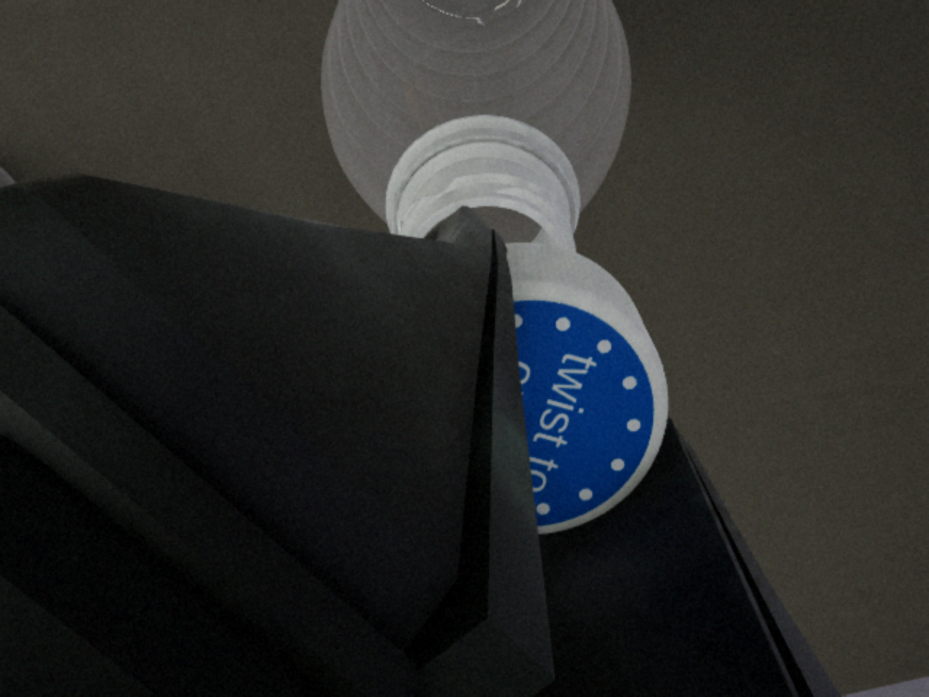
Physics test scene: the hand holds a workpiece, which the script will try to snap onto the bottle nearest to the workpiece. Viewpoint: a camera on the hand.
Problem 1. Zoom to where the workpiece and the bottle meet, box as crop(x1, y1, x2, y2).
crop(300, 40, 820, 560)
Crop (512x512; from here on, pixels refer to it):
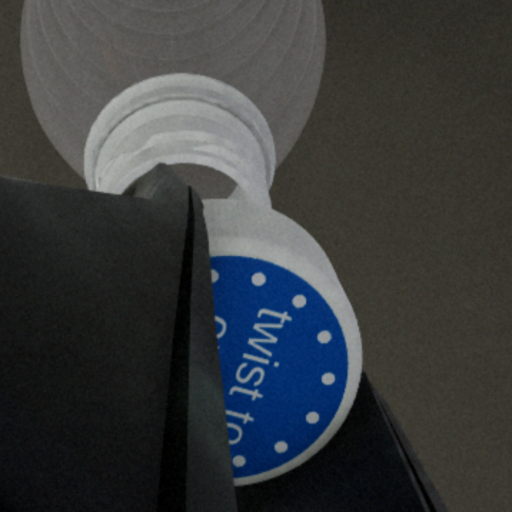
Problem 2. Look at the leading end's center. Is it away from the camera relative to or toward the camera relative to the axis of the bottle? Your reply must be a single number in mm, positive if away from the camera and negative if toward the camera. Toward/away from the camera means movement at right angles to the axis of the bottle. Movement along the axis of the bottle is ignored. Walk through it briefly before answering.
Leading end at [217, 318], bottle at [183, 228]
Gap along the axis ≈ 28.7 mm
Pushed straight on, it lands at [203, 201]
Its miss has a component of 24.6 px toward the camera
Scale that way ≈ 5.74 px/mm
Offset = 24.6 / 5.74 = 4.3 mm
Final answer: -4.3
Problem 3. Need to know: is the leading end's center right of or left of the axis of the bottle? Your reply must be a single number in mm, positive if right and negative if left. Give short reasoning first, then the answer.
Leading end at [217, 318], bottle at [183, 228]
Gap along the axis ≈ 28.7 mm
Pushed straight on, it lands at [203, 201]
Its miss has a component of 23.1 px right
Scale that way ≈ 6.67 px/mm
Offset = 23.1 / 6.67 = 3.5 mm
Final answer: 3.5
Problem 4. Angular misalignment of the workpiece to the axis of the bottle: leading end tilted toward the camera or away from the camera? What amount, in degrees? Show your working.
If it were straight, the workpiece would be seen about 38° from end-on
It's seen about 22° from end-on
Its back end leans 38 - 22 = 16° toward the camera, so its leading end points away from the camera
Final answer: away, 16 degrees
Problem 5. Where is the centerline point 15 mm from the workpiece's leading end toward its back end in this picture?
[225, 370]
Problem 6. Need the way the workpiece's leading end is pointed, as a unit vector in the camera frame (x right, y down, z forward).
[0.00, -0.35, 0.94]
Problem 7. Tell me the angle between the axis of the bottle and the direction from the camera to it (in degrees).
32 degrees
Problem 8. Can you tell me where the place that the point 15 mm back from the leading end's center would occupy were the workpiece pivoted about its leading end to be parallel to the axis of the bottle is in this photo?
[227, 402]
